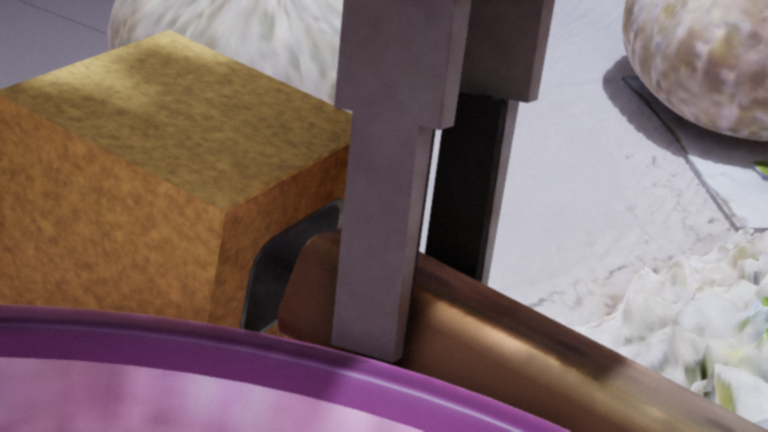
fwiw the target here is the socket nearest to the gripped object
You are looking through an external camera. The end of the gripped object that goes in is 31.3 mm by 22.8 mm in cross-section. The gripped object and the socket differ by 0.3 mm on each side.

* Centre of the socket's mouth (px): (293, 269)
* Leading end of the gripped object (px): (319, 273)
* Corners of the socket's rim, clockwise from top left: (257, 250), (343, 197), (324, 285), (240, 345)
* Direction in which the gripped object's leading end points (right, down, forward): [-0.84, -0.42, 0.34]
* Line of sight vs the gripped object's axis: 68 degrees
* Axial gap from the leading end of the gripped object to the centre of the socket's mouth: 5 mm
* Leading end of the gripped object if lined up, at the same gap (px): (312, 279)
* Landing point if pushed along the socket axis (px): (300, 263)
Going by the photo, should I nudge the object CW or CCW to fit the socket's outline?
Nudge it 17° CCW.
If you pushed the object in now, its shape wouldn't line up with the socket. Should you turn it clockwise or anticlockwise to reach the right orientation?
Turn it anticlockwise.
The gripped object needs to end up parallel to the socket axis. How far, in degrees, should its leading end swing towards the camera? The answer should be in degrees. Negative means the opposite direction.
-1
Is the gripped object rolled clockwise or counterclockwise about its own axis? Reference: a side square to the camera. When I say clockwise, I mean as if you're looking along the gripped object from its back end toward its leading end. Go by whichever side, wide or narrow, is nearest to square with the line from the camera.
Counterclockwise
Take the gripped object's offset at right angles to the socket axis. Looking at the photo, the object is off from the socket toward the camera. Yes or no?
No
